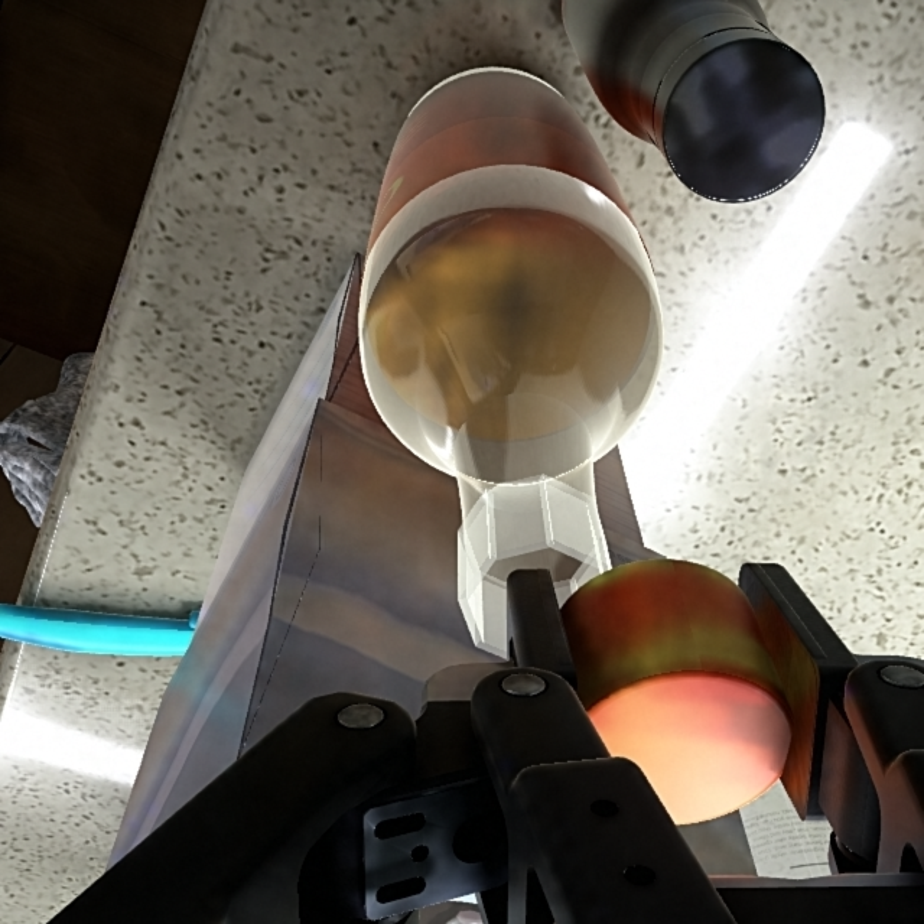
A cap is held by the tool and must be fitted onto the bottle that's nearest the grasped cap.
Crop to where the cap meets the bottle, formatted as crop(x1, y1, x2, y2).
crop(320, 310, 860, 850)
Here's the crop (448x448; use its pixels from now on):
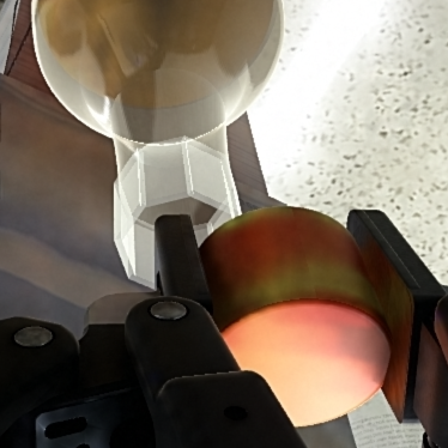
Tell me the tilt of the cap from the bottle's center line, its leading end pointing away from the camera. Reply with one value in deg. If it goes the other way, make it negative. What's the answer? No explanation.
-4
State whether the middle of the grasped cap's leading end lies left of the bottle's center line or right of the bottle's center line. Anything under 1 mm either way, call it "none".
Right
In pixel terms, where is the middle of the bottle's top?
(181, 245)
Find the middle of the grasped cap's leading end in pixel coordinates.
(274, 268)
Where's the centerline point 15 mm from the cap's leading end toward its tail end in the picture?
(288, 332)
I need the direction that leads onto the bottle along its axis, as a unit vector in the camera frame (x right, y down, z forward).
[-0.01, -0.51, 0.86]
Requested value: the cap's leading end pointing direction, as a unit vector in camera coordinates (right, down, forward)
[-0.02, -0.57, 0.82]
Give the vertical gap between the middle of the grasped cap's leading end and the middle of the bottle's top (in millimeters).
8.6
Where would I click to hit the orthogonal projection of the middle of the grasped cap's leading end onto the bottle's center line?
(185, 275)
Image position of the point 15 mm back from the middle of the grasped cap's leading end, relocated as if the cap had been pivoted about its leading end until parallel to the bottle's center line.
(288, 327)
